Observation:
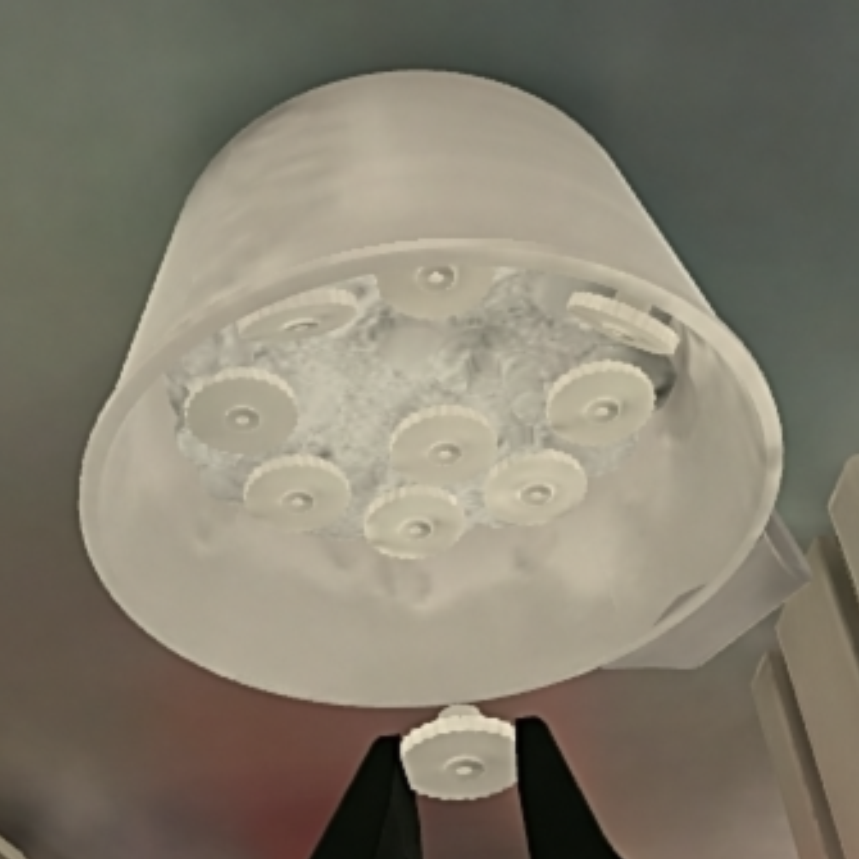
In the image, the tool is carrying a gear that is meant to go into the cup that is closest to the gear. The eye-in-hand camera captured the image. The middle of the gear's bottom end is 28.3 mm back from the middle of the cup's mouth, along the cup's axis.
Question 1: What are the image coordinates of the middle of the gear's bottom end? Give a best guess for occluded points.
(459,716)

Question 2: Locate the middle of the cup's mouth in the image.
(437,520)

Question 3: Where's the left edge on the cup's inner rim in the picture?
(108,559)

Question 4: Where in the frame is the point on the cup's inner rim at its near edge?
(407,269)

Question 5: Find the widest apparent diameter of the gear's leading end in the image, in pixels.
42 px

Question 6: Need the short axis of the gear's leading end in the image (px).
23 px

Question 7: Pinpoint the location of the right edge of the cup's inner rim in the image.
(764,481)

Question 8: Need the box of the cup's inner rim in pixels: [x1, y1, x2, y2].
[103, 268, 762, 700]

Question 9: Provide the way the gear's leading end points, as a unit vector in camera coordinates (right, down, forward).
[-0.06, -0.73, 0.68]

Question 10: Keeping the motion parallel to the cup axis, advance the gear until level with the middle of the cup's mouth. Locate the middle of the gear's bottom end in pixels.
(438,537)

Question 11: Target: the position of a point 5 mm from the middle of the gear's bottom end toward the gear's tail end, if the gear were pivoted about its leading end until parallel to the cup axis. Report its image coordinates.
(463,751)

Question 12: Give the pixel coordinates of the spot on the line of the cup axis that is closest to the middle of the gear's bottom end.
(458,700)

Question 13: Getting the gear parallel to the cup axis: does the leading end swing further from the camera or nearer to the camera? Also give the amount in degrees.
nearer, 1°

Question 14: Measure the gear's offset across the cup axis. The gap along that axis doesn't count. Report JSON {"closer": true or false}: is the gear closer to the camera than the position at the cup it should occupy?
{"closer": false}

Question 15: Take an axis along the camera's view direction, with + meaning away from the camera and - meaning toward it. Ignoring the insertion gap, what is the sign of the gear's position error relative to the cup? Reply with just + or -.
+
